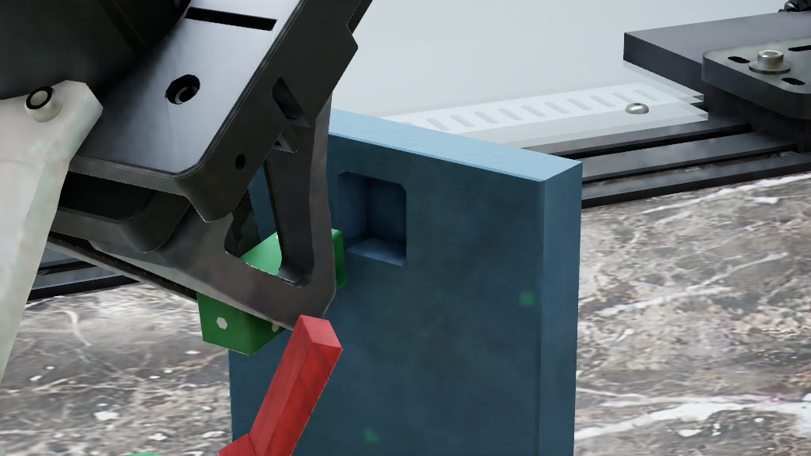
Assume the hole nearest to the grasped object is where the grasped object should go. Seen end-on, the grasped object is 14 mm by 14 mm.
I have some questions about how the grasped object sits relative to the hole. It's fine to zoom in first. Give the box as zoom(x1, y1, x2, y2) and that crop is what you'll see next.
zoom(160, 30, 500, 370)
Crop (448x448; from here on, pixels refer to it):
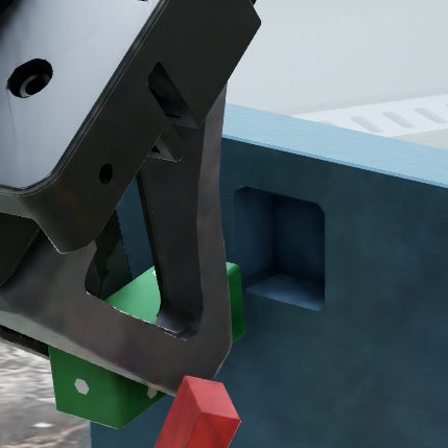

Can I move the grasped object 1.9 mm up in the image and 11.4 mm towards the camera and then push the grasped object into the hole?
No. Swing the grasped object's rear end 8° up in the image, pivoting on its leading end. Then make that move, and slide it straight in.
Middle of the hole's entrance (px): (279, 247)
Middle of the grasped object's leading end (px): (212, 290)
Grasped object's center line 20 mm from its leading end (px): (142, 342)
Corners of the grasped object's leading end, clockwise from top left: (176, 246), (243, 262), (249, 335), (183, 317)
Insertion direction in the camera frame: [0.60, -0.28, 0.75]
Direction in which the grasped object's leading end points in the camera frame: [0.55, -0.42, 0.73]
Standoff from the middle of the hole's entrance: 7.3 mm
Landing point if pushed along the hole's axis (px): (239, 278)
